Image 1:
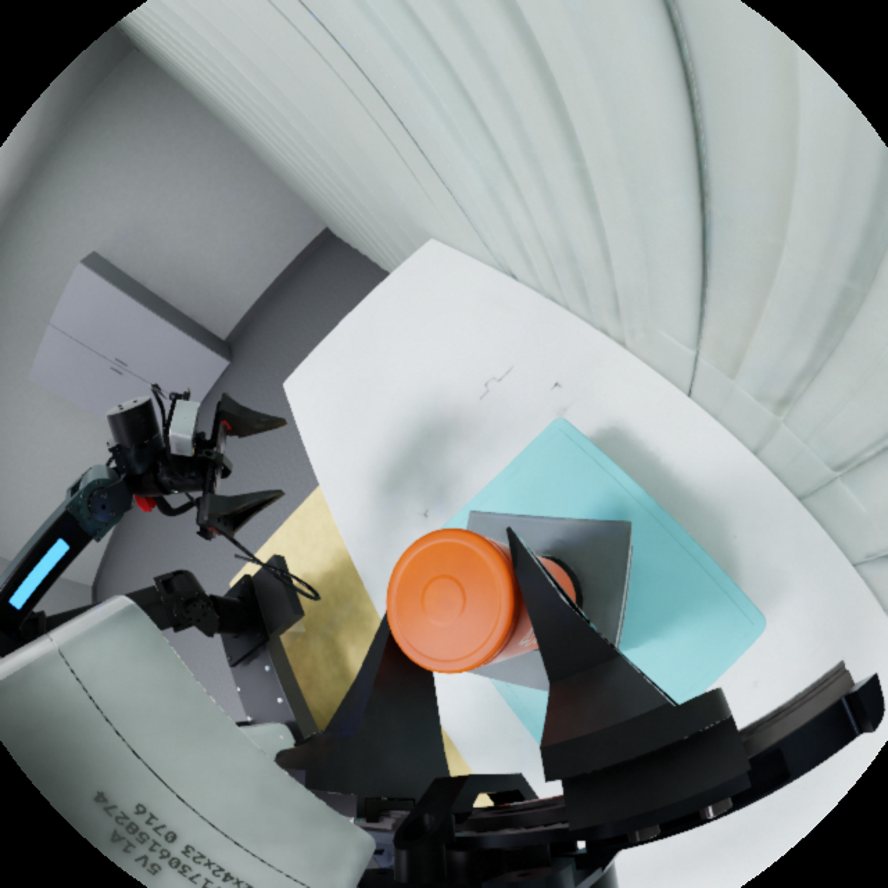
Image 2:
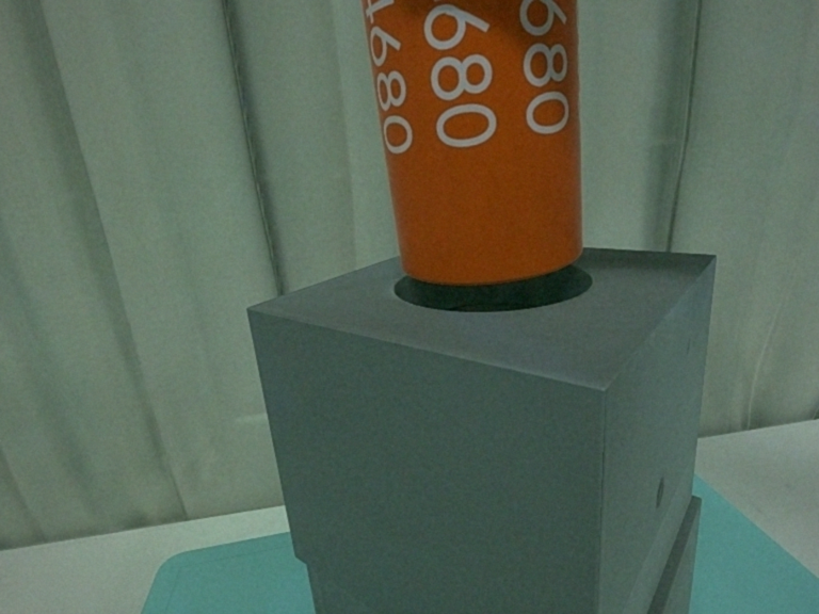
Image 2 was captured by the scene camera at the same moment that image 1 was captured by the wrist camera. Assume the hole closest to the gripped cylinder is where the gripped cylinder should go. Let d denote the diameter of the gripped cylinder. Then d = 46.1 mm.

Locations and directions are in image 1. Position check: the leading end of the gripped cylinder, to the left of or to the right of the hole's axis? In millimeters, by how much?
0 mm
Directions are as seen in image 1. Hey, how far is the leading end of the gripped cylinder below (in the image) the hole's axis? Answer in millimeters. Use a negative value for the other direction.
0
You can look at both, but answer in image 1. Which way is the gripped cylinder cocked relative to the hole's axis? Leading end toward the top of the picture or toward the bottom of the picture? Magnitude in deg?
1° down
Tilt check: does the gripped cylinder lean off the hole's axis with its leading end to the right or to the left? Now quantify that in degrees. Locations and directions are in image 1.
4° right
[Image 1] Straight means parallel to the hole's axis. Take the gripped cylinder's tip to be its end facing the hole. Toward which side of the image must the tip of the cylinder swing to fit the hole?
Left
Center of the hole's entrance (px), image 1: (532, 602)
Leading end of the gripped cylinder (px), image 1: (530, 602)
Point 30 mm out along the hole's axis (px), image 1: (515, 603)
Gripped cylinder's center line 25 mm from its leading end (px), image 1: (511, 602)
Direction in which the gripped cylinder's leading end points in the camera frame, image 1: [0.53, 0.38, 0.76]
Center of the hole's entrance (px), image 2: (489, 280)
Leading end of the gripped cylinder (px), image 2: (489, 256)
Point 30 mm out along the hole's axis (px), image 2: (485, 162)
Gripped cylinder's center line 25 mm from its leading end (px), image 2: (480, 157)
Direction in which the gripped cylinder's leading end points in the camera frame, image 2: [0.14, 0.93, 0.35]
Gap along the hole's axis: 6 mm
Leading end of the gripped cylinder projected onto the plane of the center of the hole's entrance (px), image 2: (490, 280)
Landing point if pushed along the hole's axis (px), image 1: (533, 602)
